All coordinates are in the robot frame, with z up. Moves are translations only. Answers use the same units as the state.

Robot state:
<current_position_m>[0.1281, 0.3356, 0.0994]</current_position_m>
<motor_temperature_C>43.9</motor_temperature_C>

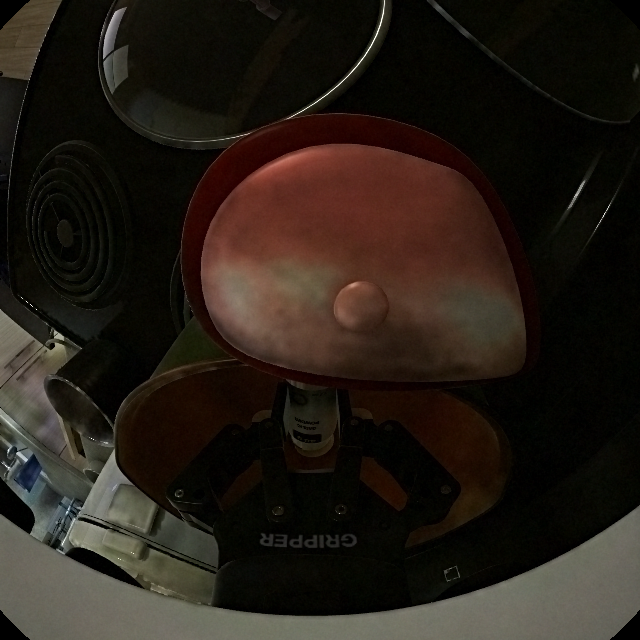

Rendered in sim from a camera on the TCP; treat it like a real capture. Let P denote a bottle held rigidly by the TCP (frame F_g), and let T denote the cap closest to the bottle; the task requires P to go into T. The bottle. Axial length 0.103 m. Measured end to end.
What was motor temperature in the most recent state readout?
43.9 C
